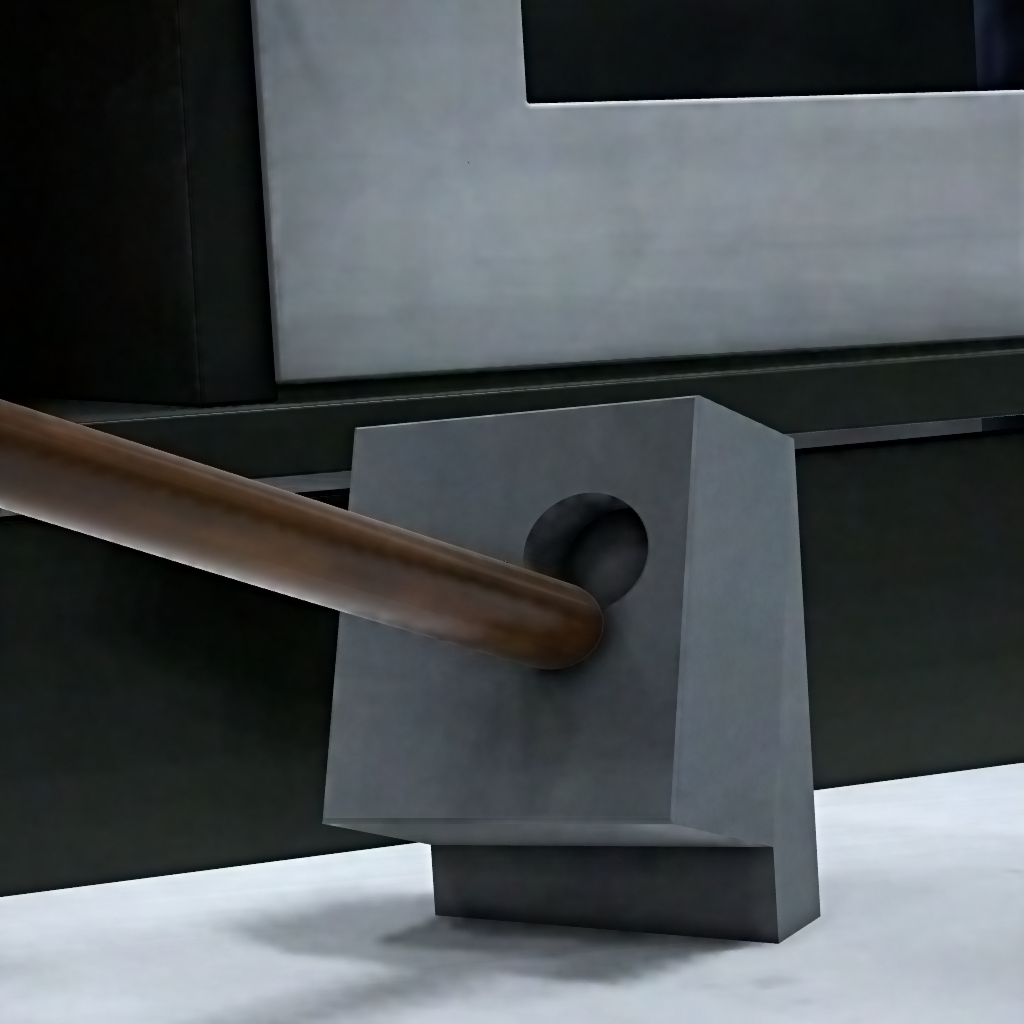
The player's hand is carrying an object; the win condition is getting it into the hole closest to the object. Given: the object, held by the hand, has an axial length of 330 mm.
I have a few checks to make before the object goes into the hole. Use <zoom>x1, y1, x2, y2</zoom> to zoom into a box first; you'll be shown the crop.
<zoom>280, 430, 700, 850</zoom>
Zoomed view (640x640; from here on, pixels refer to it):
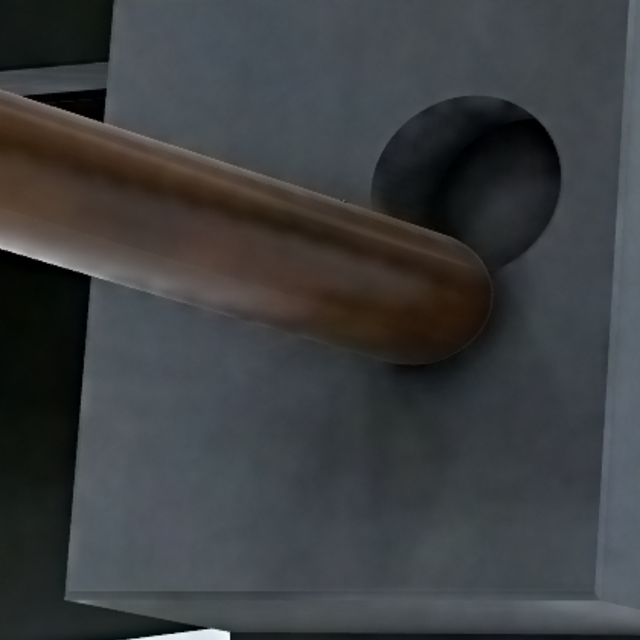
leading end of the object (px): (429, 302)
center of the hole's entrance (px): (464, 186)
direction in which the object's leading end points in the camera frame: [0.55, 0.20, 0.81]
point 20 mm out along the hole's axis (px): (344, 143)
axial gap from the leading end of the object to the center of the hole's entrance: 1 mm
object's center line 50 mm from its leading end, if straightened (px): (104, 199)
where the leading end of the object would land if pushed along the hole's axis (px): (437, 304)
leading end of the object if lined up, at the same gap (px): (456, 183)
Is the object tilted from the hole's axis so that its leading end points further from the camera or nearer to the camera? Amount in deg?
further, 1.0°
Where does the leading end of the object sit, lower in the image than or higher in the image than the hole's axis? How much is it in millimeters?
lower, 11 mm
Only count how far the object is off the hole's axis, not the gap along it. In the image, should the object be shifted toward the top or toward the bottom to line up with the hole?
Toward the top
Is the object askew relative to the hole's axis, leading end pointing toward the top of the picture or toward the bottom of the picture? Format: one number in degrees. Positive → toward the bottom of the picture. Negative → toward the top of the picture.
-0.3
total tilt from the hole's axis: 1.1°
